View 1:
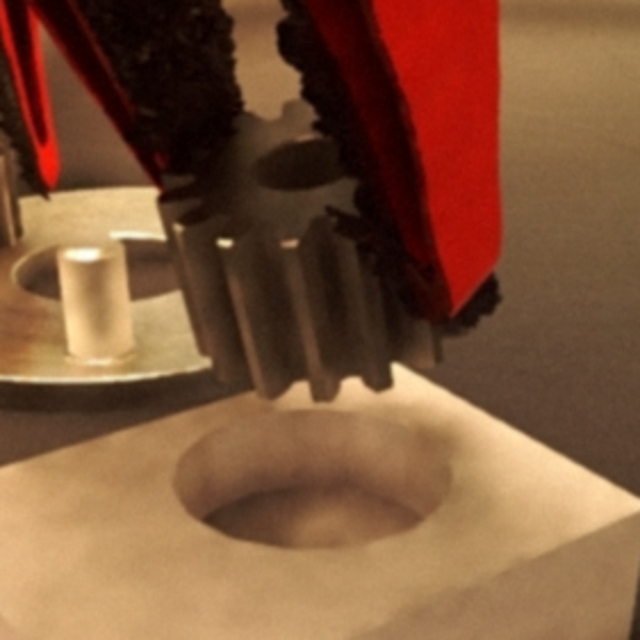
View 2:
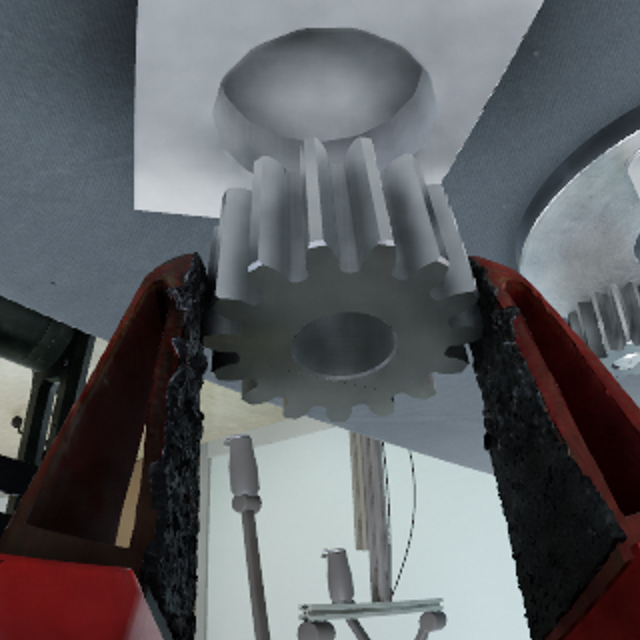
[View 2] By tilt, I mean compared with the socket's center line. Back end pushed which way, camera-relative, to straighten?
Away from the camera.
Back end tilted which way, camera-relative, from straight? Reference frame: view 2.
Toward the camera.
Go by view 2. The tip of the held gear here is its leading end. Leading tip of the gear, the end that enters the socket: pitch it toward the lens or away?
Toward the lens
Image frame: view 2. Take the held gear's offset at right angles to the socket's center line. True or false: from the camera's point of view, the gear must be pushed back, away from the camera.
False
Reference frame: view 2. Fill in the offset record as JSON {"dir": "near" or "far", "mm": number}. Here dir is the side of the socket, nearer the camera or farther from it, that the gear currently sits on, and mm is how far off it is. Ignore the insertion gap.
{"dir": "far", "mm": 6.0}
